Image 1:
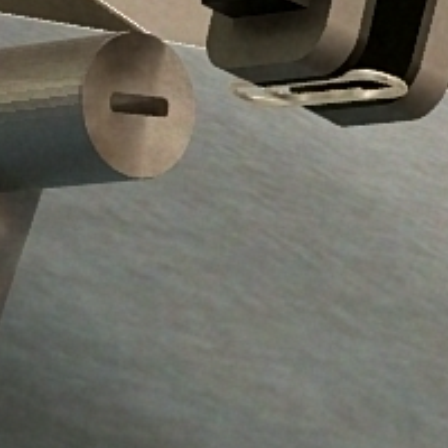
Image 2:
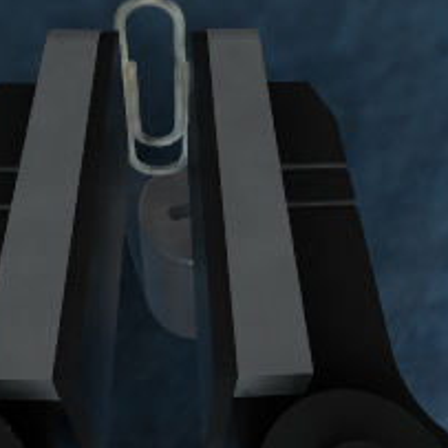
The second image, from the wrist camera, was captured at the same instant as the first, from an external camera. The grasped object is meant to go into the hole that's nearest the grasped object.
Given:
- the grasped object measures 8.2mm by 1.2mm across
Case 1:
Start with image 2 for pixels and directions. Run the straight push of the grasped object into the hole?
Not yet. Roll the grasped object 15 degrees anticlockwise, as seen from its rear end. Shift the grasped object 6 mm to the right and 2 mm away from the viewer. Then slide it straight in.
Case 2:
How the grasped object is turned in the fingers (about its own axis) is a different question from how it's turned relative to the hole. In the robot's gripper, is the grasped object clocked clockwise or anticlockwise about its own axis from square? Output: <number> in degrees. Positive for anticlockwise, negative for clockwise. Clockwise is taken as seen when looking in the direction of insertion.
1
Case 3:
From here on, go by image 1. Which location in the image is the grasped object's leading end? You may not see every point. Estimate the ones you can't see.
(238, 95)
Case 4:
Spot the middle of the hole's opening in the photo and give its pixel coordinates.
(139, 104)
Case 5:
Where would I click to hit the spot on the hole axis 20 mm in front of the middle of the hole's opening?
(246, 92)
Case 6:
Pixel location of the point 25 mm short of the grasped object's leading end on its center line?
(374, 82)
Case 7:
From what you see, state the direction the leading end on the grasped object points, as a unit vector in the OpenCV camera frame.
[-0.69, 0.09, 0.72]
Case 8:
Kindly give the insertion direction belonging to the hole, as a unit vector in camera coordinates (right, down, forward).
[-0.70, 0.10, 0.71]
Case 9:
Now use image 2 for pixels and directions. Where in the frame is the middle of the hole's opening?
(199, 207)
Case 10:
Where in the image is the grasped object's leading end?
(159, 173)
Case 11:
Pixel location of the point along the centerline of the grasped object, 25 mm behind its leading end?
(154, 24)
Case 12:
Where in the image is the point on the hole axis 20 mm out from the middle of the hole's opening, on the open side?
(202, 117)
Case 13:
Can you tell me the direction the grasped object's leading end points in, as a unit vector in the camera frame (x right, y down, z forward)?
[-0.01, 0.61, 0.79]
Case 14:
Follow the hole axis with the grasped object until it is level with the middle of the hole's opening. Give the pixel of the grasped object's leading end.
(162, 221)
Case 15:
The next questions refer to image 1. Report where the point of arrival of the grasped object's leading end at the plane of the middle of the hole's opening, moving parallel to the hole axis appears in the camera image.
(176, 102)
